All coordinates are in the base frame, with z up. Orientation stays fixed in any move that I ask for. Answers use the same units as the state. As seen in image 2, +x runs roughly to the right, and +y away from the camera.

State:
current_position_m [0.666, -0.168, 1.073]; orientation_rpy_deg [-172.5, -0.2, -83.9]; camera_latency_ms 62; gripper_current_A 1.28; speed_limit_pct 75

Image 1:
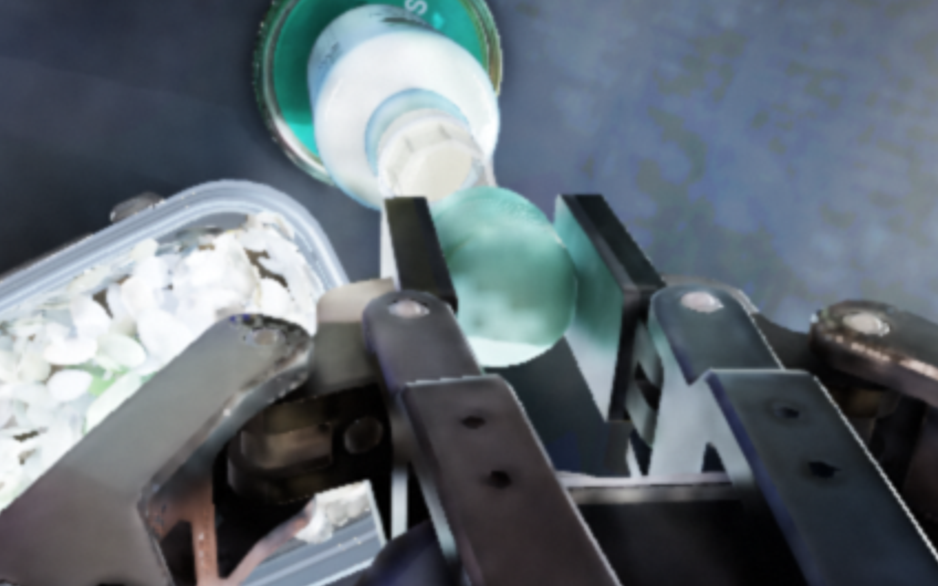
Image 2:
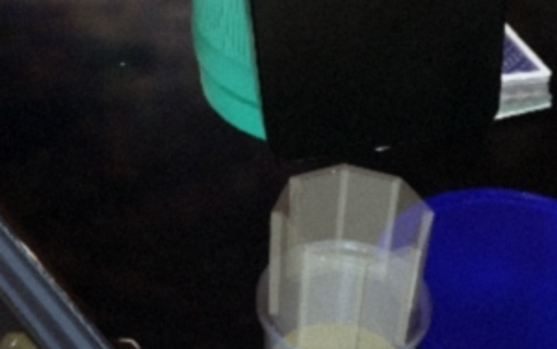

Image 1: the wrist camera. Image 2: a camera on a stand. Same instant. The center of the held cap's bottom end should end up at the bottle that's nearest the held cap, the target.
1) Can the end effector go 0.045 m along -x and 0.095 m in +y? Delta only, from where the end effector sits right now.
[-0.045, 0.095, 0.000]
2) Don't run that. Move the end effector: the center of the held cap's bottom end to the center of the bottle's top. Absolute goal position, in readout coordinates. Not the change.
[0.672, -0.164, 1.053]
